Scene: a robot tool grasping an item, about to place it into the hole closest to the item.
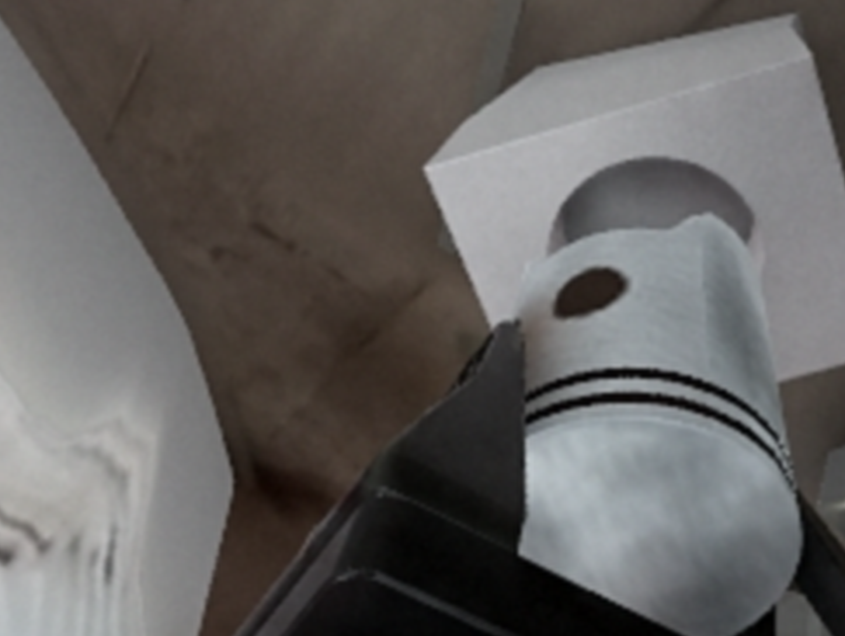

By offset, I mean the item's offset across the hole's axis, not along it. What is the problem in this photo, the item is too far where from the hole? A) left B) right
A
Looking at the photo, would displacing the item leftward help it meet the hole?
No
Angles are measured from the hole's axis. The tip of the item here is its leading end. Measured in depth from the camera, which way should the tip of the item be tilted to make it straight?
Away from the camera
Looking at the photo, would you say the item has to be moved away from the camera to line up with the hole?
Yes
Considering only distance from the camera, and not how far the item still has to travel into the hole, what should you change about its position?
Move it farther from the camera
